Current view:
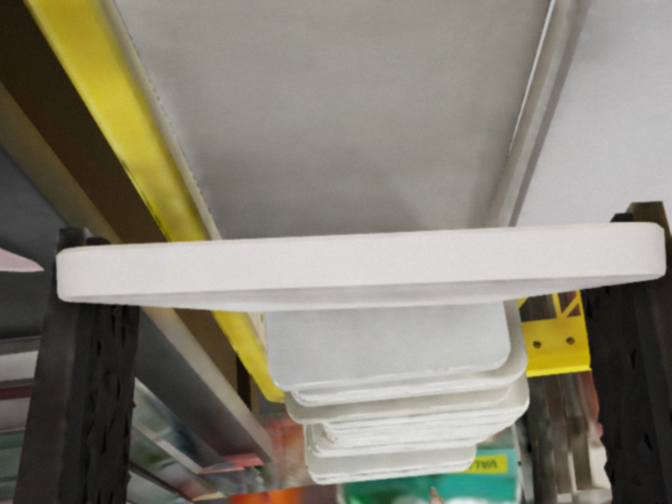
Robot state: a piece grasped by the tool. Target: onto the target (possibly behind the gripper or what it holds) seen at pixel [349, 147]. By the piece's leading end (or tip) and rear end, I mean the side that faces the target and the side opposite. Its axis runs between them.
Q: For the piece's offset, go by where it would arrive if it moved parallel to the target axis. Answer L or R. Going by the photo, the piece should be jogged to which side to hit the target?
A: R

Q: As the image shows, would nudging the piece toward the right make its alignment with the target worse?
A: No

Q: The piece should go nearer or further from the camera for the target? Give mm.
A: Nearer, 3.1 mm.

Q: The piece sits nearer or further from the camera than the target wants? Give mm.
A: Further, 3.1 mm.

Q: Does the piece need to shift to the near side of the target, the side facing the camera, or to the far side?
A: near

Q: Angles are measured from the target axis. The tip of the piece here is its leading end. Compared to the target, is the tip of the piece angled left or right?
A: Right.

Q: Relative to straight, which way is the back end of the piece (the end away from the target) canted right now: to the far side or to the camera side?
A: Far side

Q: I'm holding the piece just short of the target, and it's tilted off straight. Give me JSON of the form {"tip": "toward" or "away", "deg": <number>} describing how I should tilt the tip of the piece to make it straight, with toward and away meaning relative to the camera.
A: {"tip": "away", "deg": 19}

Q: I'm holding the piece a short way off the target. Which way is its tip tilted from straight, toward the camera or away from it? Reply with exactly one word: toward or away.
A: toward
